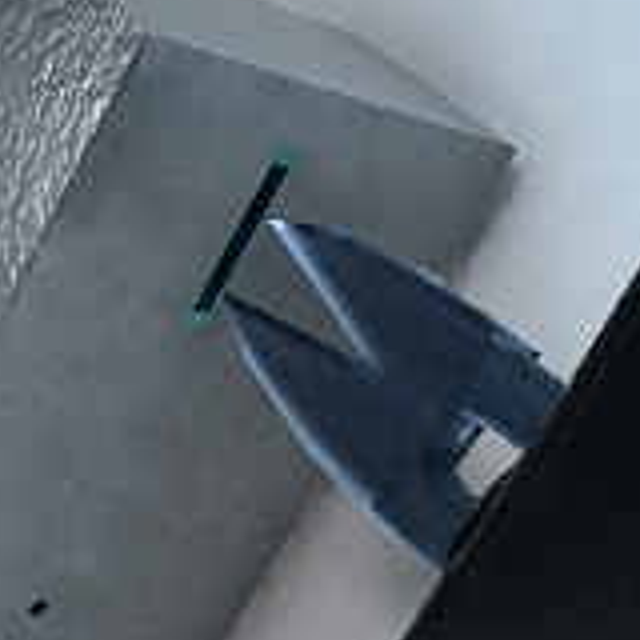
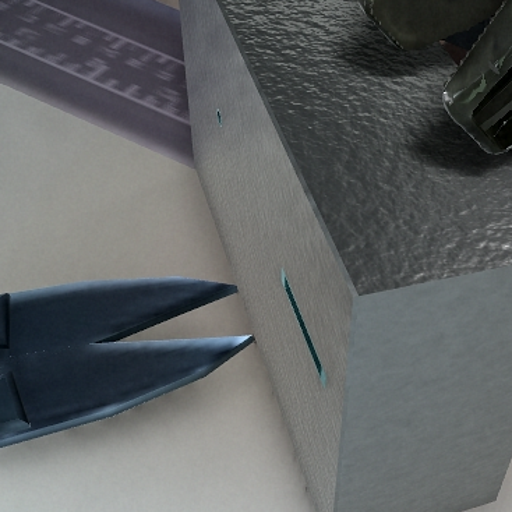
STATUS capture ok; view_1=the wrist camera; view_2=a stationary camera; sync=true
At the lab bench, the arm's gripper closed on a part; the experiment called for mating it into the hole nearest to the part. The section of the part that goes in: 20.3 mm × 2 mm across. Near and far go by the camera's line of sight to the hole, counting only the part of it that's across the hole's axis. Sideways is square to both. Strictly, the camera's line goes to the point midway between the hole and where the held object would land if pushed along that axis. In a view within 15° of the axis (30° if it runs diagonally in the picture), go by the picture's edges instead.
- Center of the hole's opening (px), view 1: [240, 239]
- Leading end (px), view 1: [248, 255]
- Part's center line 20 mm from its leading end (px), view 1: [363, 356]
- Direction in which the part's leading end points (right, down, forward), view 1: [-0.67, -0.45, 0.59]
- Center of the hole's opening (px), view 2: [302, 325]
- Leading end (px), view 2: [245, 313]
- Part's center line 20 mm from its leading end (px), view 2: [110, 343]
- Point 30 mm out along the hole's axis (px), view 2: [117, 364]
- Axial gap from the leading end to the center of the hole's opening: 10.2 mm
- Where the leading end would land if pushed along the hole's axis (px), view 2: [308, 300]
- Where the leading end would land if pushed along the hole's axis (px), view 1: [198, 208]
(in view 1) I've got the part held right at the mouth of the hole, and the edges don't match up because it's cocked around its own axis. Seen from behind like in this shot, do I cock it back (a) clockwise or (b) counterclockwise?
b
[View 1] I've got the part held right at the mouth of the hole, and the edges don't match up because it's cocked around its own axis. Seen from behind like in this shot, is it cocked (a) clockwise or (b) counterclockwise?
a
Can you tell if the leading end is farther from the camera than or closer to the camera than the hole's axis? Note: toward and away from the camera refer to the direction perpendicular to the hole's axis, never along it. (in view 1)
Closer
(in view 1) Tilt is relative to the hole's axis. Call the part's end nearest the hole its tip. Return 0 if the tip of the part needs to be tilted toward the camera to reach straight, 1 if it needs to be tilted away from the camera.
1
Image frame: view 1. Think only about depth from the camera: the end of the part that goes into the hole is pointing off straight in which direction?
Toward the camera
